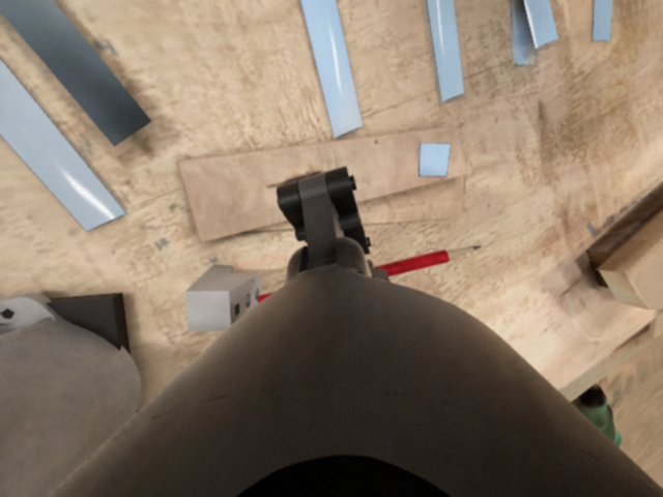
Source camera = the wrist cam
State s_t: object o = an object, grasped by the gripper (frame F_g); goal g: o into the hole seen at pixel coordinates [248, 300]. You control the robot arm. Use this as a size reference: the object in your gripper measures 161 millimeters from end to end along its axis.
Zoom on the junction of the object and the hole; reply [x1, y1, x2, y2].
[200, 240, 310, 350]
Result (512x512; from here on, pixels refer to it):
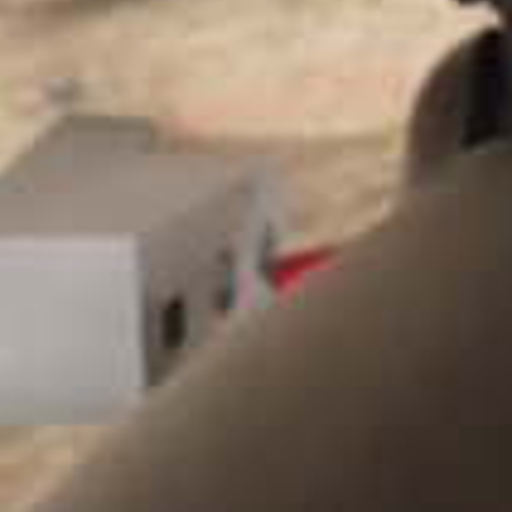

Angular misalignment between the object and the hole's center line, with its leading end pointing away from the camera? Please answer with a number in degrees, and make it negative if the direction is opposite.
5

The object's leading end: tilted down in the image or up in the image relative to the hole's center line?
Down

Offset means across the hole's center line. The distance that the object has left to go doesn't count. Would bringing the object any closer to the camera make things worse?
Yes

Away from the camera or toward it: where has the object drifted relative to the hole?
Toward it
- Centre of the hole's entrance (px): [225, 283]
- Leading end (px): [280, 289]
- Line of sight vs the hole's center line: 69 deg
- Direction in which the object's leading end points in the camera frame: [-0.96, 0.25, 0.09]
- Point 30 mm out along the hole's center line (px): [403, 282]
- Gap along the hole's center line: 1.2 cm
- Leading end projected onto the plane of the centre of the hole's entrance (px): [207, 289]
